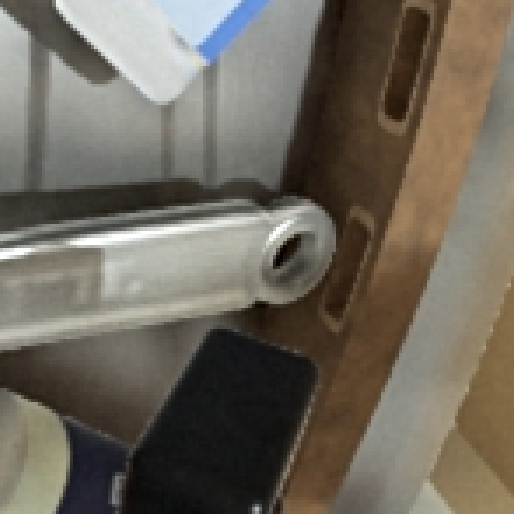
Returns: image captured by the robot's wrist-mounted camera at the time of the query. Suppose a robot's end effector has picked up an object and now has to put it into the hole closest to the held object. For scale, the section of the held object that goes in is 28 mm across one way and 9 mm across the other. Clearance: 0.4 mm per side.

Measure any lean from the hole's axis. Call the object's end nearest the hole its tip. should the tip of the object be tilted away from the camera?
no

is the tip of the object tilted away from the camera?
yes

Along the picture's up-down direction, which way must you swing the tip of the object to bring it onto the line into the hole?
Downward

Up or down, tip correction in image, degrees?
Down 6.6°

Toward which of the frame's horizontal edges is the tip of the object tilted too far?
Toward the top edge

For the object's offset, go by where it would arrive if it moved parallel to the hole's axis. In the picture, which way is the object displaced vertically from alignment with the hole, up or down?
Up

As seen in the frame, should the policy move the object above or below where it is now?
Below

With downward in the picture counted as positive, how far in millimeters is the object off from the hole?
-7 mm

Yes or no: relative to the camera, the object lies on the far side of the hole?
Yes

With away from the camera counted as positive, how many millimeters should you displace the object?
-6 mm

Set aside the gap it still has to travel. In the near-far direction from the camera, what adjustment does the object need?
Move it nearer the camera.
